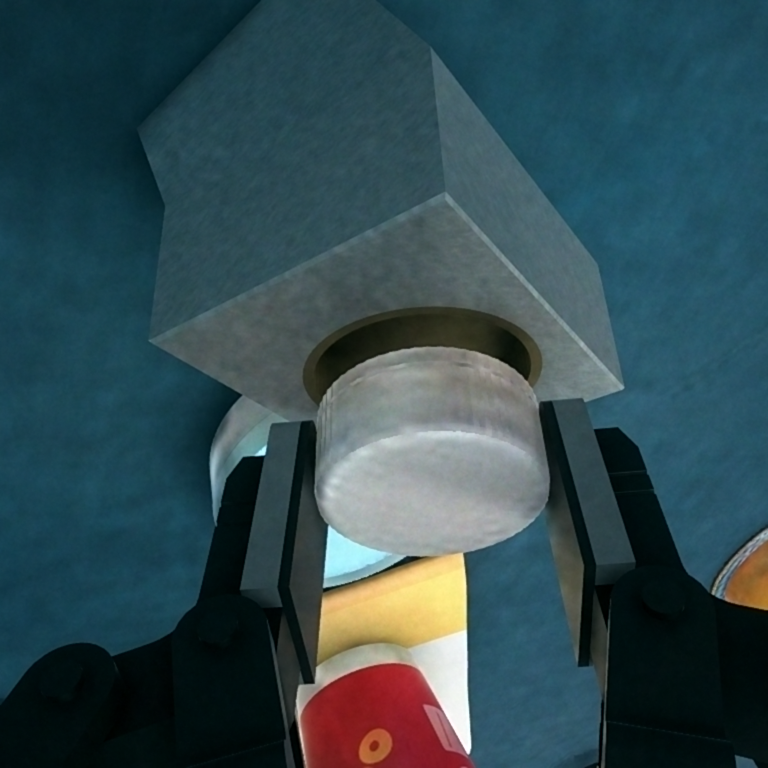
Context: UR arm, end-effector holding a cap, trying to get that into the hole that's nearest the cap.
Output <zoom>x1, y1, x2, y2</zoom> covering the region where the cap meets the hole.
<zoom>190, 190, 640, 640</zoom>
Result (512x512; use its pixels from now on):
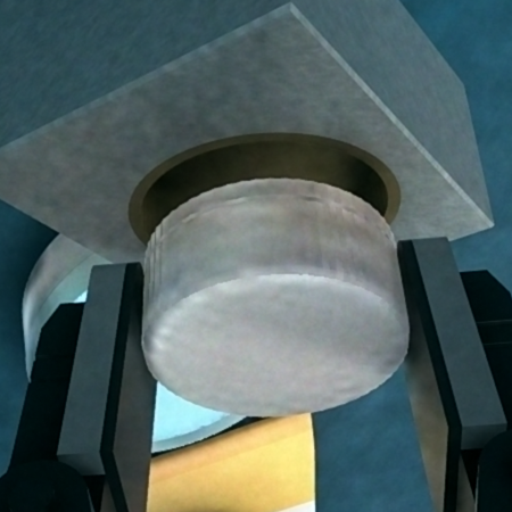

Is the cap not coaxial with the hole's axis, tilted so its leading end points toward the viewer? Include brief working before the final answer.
Leading end at [270, 261]
10 mm back along its center line: [273, 315]
If it were straight, that would be at [274, 320]
The difference has a component of 4.6 px toward the viewer
At about 2.84 px/mm, that's 4.6 / 2.84 = 1.6 mm
Its back end leans asin(1.6 / 10) = 9° that way, so its leading end points away from the viewer
Final answer: No

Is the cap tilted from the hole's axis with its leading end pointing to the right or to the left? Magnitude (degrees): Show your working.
Leading end at [270, 261]
10 mm back along its center line: [273, 315]
If it were straight, that would be at [274, 320]
The difference has a component of 0.5 px to the left
At about 6.73 px/mm, that's 0.5 / 6.73 = 0.1 mm
Its back end leans asin(0.1 / 10) = 1° that way, so its leading end points to the right
Final answer: 1° right

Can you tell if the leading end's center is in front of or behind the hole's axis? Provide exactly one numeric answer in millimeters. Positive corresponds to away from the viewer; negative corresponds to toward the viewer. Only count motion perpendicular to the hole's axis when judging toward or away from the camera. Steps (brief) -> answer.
Leading end at [270, 261], hole at [264, 212]
Gap along the axis ≈ 10.2 mm
Pushed straight in, it lands at [265, 205]
Its miss has a component of 7.3 px toward the viewer
Scale that way ≈ 3.23 px/mm
Offset = 7.3 / 3.23 = 2.3 mm
Final answer: -2.3

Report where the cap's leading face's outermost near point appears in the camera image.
[263, 177]

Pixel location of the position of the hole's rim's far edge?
[268, 270]

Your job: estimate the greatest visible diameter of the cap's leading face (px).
251

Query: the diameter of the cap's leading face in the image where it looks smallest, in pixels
153

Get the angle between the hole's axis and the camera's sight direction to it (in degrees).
59

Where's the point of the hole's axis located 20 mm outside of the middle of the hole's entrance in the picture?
[272, 325]

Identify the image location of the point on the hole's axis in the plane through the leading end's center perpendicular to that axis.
[268, 268]

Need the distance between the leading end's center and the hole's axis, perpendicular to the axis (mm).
2.3

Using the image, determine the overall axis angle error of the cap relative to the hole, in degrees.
9
